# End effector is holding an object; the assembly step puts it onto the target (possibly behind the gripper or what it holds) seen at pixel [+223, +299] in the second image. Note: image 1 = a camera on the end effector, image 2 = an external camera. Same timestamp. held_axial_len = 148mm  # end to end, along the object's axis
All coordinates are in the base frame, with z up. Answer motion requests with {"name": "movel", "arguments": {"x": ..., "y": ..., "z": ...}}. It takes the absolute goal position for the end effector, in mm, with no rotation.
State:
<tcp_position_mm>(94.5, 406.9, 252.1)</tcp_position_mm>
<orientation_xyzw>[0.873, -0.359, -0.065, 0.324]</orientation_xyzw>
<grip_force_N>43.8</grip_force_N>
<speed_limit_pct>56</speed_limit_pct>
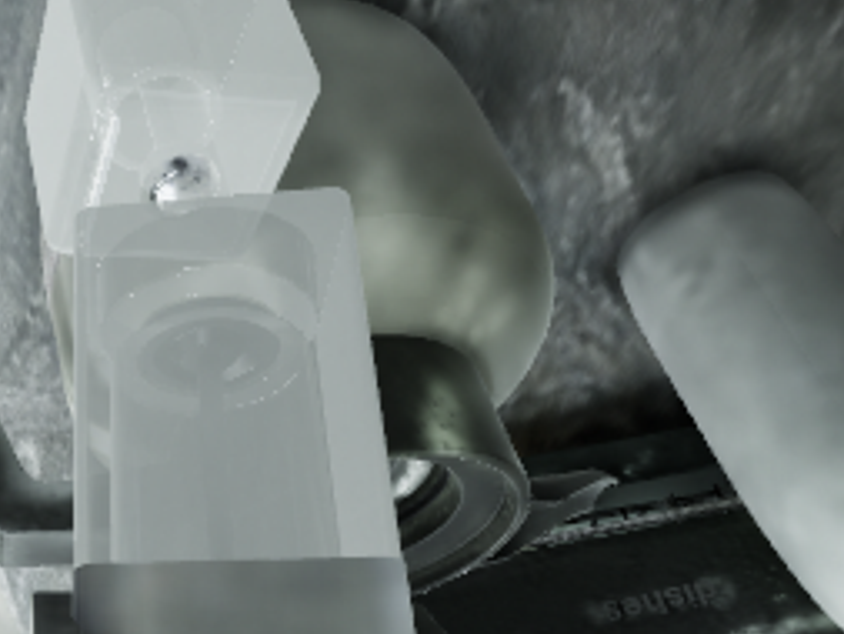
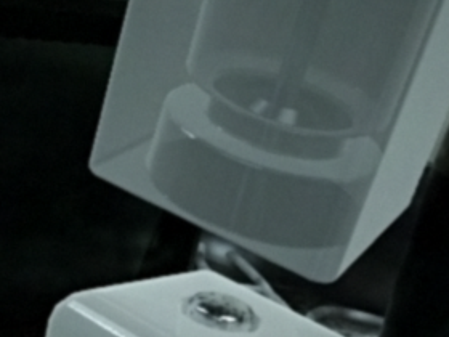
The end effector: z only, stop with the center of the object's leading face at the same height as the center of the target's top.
{"name": "movel", "arguments": {"x": 94.5, "y": 406.9, "z": 229.7}}
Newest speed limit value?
56%
